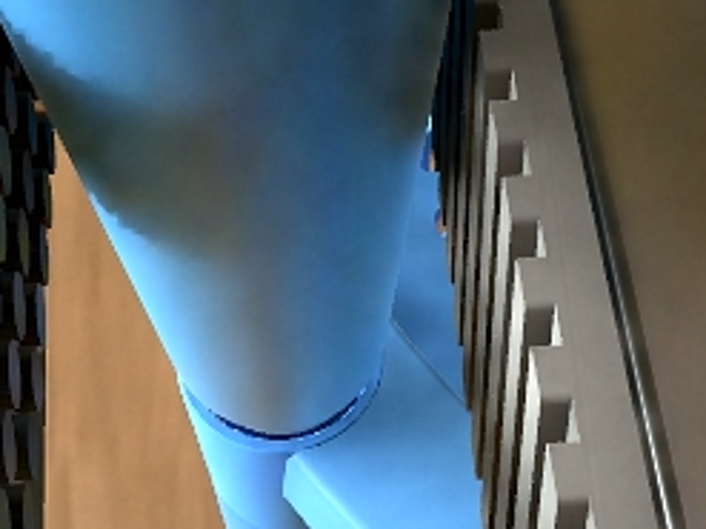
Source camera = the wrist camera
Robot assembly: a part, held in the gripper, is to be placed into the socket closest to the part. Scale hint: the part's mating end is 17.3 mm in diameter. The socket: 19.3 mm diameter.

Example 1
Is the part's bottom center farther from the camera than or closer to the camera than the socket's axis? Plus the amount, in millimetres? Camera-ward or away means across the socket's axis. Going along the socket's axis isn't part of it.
closer, 2.3 mm
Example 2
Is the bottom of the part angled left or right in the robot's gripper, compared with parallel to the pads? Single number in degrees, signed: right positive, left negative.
0
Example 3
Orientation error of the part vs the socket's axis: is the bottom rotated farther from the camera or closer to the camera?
farther
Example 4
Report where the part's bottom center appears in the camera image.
(280, 354)
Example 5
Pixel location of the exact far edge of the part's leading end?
(268, 276)
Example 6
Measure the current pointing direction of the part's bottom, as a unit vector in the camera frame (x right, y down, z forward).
[-0.01, 0.16, 0.99]
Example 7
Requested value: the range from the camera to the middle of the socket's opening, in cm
19.5 cm
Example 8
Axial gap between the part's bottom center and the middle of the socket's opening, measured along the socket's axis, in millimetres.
5.4 mm
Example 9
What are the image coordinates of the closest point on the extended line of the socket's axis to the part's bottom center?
(277, 335)
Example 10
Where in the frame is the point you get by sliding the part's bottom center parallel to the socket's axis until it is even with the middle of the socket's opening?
(284, 374)
